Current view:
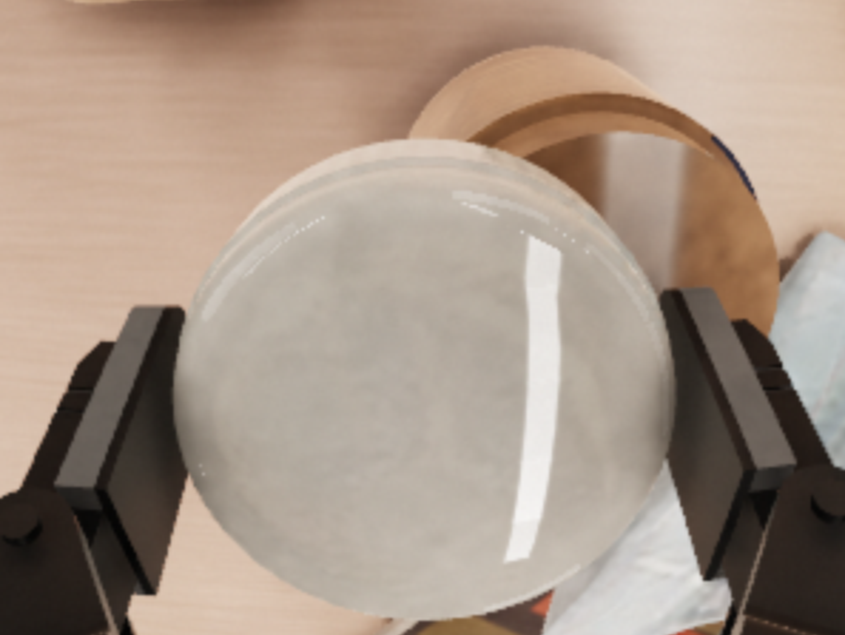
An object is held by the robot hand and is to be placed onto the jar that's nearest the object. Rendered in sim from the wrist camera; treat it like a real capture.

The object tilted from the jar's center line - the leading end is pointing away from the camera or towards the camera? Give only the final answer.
Away
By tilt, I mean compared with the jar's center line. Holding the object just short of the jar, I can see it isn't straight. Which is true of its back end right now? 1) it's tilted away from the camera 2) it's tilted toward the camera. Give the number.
2
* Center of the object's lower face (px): x=424, y=362
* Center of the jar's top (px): x=605, y=318
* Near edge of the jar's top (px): x=566, y=137
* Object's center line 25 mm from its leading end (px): x=424, y=445
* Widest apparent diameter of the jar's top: 376 px
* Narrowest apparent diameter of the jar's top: 322 px
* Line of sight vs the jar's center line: 31°
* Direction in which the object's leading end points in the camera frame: [0.02, -0.22, 0.98]
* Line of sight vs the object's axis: 25°
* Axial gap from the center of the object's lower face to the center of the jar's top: 5.3 mm
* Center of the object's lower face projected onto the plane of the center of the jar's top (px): x=423, y=345
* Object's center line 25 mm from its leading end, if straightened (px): x=428, y=461
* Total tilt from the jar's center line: 6°
